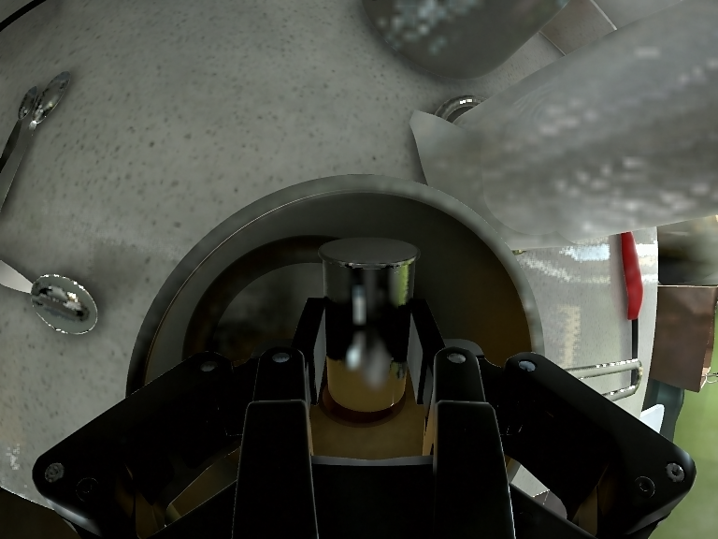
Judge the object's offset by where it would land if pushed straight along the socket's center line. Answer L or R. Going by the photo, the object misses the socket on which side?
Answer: R
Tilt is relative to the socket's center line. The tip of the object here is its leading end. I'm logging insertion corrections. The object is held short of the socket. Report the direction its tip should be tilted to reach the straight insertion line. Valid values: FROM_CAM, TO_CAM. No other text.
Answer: FROM_CAM
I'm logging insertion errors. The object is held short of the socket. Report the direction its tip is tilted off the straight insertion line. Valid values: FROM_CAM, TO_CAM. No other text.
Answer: TO_CAM
